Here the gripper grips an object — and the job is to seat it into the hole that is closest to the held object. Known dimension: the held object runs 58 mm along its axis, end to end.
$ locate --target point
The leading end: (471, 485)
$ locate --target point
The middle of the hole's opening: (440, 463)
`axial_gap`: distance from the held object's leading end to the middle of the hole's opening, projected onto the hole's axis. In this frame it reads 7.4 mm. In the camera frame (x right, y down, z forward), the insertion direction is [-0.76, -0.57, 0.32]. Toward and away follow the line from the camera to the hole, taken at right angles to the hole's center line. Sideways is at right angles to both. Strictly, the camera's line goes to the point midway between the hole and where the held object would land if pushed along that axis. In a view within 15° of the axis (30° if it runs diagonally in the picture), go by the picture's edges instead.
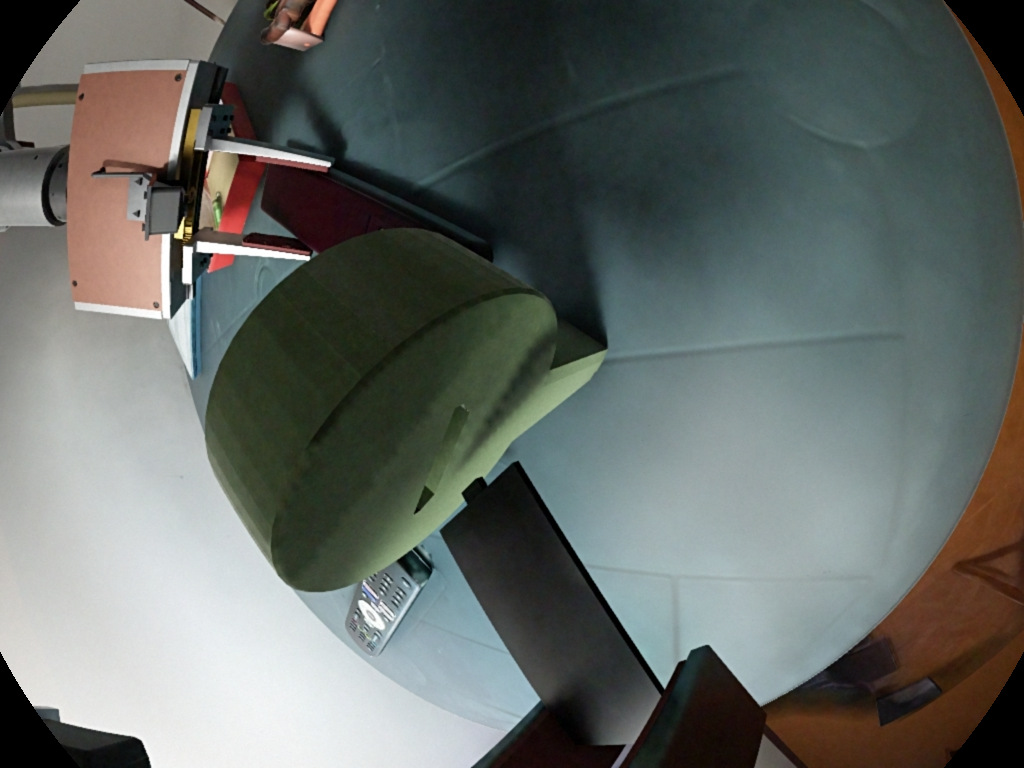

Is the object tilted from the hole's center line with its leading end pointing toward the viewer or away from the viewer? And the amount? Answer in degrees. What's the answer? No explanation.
Away, 0.3 degrees

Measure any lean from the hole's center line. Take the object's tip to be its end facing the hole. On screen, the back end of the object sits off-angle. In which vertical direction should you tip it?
Up

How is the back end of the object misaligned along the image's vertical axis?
Tilted down

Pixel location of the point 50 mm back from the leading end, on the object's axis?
(611, 709)

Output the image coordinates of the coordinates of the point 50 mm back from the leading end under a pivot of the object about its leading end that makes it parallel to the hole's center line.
(682, 647)

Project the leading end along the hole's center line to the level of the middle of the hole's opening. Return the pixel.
(443, 460)

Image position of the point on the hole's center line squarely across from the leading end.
(469, 488)

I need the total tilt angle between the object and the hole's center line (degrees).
19.4 degrees
